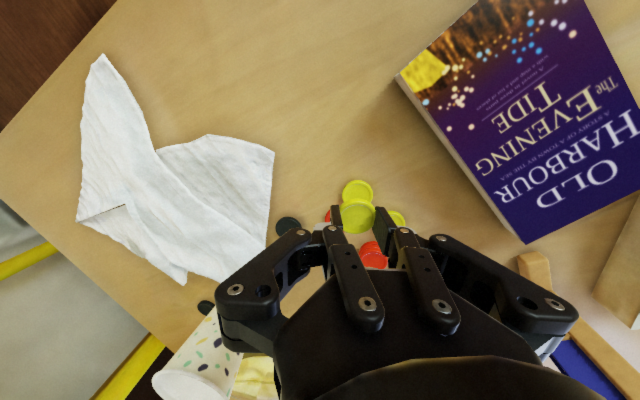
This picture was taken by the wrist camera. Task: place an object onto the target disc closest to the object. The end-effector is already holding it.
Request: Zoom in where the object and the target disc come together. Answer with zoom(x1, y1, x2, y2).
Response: zoom(310, 150, 410, 250)
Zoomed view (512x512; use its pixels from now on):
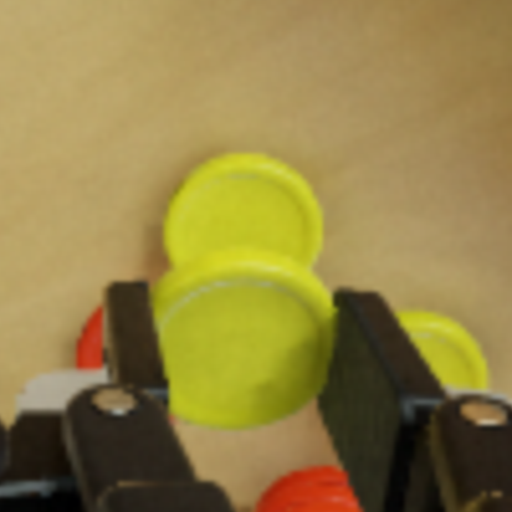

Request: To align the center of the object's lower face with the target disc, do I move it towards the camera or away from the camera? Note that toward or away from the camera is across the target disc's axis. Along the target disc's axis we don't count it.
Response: away

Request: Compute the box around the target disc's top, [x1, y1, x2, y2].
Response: [162, 161, 323, 306]

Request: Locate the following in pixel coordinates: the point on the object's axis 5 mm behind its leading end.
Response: [237, 350]

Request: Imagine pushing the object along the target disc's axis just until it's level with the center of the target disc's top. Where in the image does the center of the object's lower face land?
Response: [232, 209]

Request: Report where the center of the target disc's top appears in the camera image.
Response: [242, 236]

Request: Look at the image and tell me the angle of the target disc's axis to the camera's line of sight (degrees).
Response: 24°

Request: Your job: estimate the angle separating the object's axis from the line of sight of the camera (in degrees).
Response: 35°

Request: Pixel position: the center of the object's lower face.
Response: [233, 332]

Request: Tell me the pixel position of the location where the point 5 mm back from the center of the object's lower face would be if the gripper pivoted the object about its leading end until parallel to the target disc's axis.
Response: [233, 348]

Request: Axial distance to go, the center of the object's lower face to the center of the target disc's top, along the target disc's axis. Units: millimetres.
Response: Unclear from this far: roughly 47 to 71 mm. A closer look would help.

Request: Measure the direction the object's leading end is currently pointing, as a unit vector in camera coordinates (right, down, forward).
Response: [0.02, -0.51, 0.86]

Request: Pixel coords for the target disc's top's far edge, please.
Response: [243, 306]
